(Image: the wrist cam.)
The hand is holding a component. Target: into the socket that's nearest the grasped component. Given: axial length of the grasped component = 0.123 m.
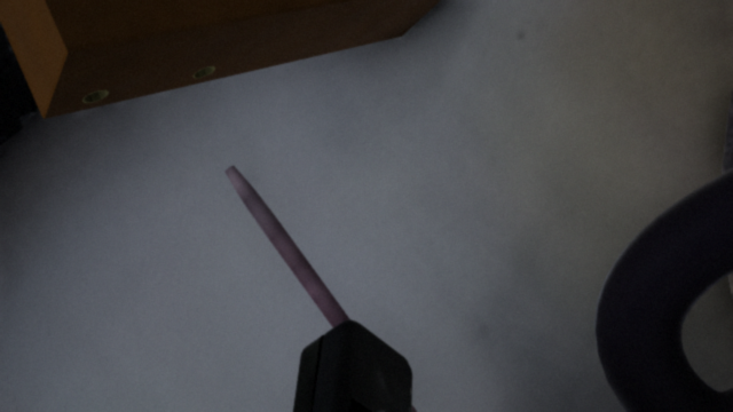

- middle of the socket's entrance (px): (204, 72)
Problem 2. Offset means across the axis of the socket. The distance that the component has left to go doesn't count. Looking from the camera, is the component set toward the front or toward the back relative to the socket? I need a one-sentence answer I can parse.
It is set toward the back.
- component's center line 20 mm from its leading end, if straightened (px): (265, 246)
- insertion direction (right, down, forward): [-0.43, -0.90, 0.08]
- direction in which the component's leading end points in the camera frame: [-0.59, -0.81, 0.04]
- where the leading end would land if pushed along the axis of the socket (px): (190, 84)
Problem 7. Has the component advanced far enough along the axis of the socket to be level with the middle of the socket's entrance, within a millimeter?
no
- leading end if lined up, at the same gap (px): (243, 158)
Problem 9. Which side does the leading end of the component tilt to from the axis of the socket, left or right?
left
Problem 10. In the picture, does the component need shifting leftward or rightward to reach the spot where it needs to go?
It needs shifting rightward.
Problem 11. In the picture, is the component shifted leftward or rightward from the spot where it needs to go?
It's shifted leftward.
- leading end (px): (229, 168)
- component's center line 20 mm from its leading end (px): (279, 238)
